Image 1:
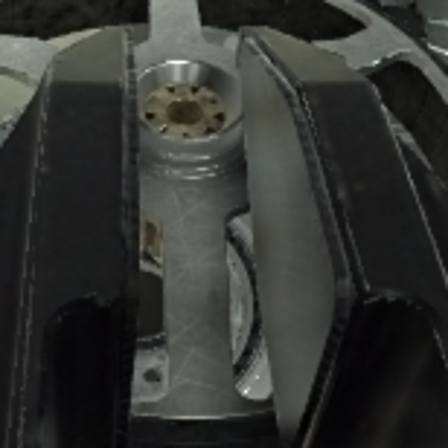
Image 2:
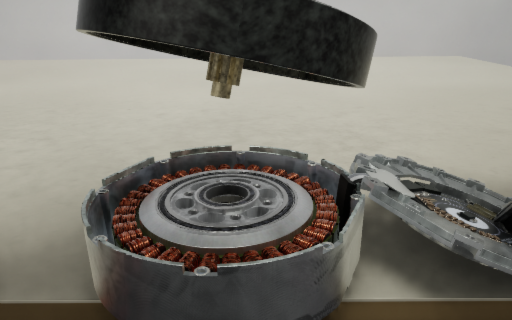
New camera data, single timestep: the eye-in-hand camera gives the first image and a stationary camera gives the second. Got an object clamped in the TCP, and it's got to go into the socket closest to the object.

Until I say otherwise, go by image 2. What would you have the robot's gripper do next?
Swing the object's top 12° left and 8° toward the camera, pivoting on its lower end. Shift the object 3.3 mm away from the camera. Then slide it straight in.
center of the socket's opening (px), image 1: (139,299)
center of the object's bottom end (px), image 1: (168,248)
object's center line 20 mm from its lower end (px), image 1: (178,163)
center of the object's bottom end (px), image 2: (220,97)
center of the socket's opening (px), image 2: (226,193)
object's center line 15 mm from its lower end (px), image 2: (228,48)
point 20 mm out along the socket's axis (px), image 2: (224,139)
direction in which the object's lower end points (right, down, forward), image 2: [-0.19, 0.96, 0.19]
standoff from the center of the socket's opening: 35.0 mm
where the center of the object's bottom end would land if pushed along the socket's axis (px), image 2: (224,197)
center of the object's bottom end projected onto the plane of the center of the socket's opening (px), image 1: (152,312)

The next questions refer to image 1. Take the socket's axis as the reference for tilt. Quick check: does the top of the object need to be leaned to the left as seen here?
No.
